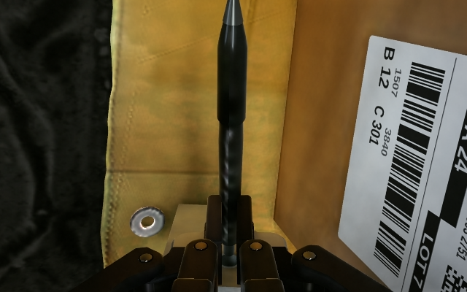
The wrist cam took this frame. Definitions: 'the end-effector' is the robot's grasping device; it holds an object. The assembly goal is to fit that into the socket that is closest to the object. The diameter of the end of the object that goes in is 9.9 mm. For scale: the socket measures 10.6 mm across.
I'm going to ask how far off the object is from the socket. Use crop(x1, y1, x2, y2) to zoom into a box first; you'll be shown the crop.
crop(180, 190, 280, 290)
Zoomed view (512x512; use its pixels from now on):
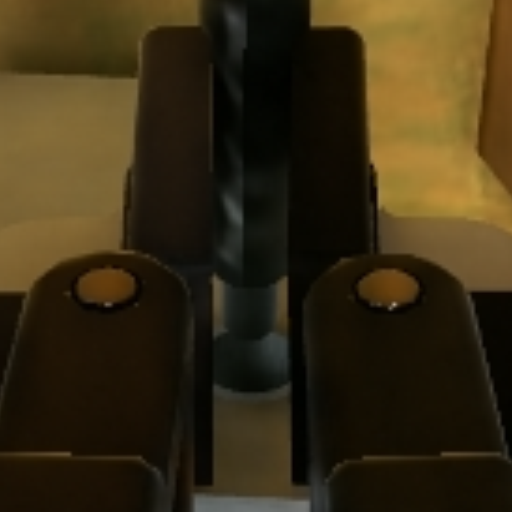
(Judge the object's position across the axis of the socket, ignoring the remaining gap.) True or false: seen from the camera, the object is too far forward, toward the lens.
False
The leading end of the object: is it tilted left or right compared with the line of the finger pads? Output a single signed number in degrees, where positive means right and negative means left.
-1
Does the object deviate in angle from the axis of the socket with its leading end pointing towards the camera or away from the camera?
away
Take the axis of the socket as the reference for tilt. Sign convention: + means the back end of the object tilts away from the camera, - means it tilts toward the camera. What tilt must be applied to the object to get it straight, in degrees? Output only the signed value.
+22
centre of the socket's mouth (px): (250, 360)
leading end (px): (249, 315)
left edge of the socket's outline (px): (198, 358)
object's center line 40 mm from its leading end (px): (253, 80)
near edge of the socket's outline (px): (249, 393)
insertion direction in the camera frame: [-0.03, 0.93, 0.38]
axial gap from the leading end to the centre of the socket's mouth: 2.5 mm
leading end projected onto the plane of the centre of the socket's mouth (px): (249, 335)
